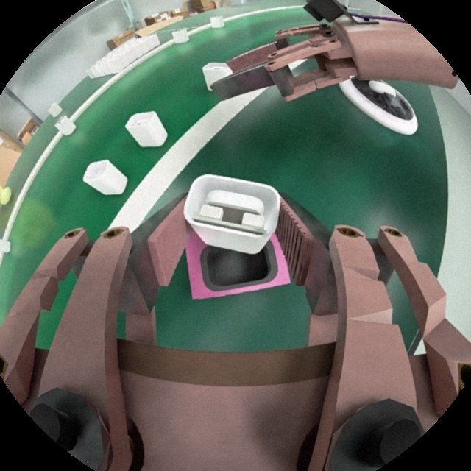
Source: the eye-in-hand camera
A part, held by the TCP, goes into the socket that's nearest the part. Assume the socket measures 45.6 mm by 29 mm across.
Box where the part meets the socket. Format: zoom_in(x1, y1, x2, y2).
zoom_in(150, 180, 300, 330)
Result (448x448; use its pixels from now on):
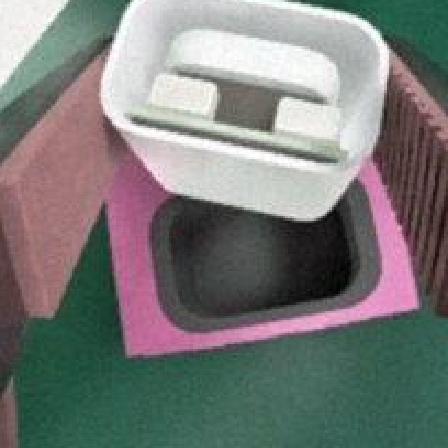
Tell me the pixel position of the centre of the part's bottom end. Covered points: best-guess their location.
(250, 153)
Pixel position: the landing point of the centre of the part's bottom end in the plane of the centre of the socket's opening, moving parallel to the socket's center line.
(254, 165)
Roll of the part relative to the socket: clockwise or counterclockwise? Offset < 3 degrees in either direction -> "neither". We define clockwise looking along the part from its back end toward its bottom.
Clockwise
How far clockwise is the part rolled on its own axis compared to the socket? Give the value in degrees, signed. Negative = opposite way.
+22
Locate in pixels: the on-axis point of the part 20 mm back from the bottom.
(248, 124)
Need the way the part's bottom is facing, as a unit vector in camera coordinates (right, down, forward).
[0.01, 0.26, 0.96]
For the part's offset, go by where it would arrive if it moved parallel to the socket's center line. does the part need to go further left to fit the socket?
no
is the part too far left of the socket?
yes
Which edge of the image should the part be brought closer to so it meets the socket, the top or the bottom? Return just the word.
bottom
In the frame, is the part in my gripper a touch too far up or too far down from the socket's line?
up
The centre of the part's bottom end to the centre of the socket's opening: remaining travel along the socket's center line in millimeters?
Can't tell exactly when looking along the axis: probably 0 to 15 mm. A side view would settle it.
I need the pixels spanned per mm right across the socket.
4.1
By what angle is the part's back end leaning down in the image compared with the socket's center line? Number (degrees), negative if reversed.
-1
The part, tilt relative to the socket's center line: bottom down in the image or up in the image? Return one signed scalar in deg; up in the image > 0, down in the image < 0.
-1
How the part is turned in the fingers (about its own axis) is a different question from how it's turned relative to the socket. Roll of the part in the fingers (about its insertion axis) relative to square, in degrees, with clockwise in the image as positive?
13°
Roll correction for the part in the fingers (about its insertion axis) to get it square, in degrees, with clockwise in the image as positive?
-13°
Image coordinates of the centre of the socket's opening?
(263, 249)
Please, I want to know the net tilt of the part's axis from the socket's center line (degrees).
5
